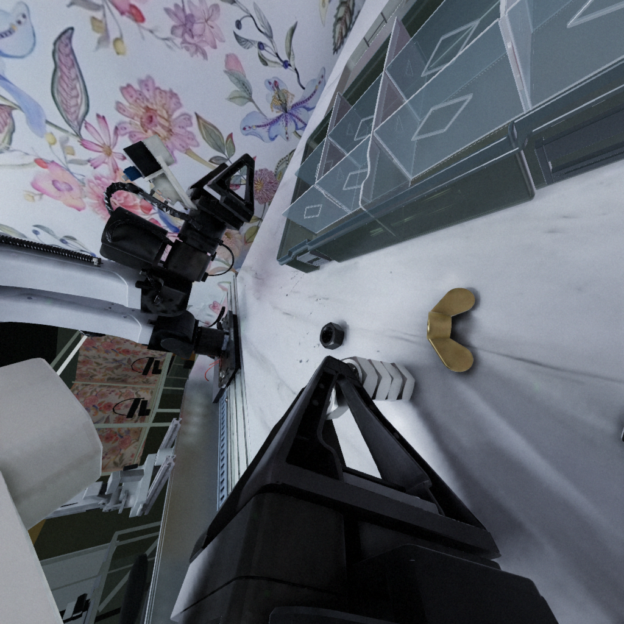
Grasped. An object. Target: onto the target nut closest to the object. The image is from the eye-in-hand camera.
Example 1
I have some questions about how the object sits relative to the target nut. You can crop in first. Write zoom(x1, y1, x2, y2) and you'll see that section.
zoom(270, 330, 400, 460)
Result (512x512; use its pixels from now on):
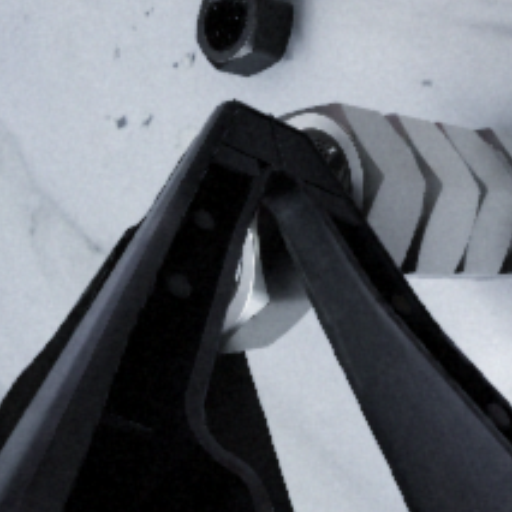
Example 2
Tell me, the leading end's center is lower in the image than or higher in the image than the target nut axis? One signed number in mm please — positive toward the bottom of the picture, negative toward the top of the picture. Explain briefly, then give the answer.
Leading end at (264, 246), target nut at (304, 186)
Gap along the axis ≈ 1.9 mm
Pushed straight on, it lands at (273, 247)
Its miss has a component of 64.2 px toward the bottom of the picture
Scale that way ≈ 7.05 px/mm
Offset = 64.2 / 7.05 = 9.1 mm
=> 9.1
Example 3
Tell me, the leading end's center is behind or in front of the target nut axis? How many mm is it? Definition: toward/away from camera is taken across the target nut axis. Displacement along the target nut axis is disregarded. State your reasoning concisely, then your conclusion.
Leading end at (264, 246), target nut at (304, 186)
Gap along the axis ≈ 1.9 mm
Pushed straight on, it lands at (273, 247)
Its miss has a component of 28.0 px away from the viewer
Scale that way ≈ 4.81 px/mm
Offset = 28.0 / 4.81 = 5.8 mm
=> behind, 5.8 mm
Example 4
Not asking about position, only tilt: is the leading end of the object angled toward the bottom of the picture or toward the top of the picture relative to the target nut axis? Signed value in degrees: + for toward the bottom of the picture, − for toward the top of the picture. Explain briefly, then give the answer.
Leading end at (264, 246)
10 mm back along its center line: (212, 249)
If it were straight, that would be at (213, 242)
The difference has a component of 7.1 px toward the bottom of the picture
At about 7.49 px/mm, that's 7.1 / 7.49 = 0.9 mm
Its rear end leans asin(0.9 / 10) = 5° that way, so its leading end points toward the top of the picture
=> -5
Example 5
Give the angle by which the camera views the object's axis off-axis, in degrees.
47 deg
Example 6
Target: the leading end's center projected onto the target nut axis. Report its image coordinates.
(295, 185)
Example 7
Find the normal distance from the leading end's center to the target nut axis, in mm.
10.8 mm
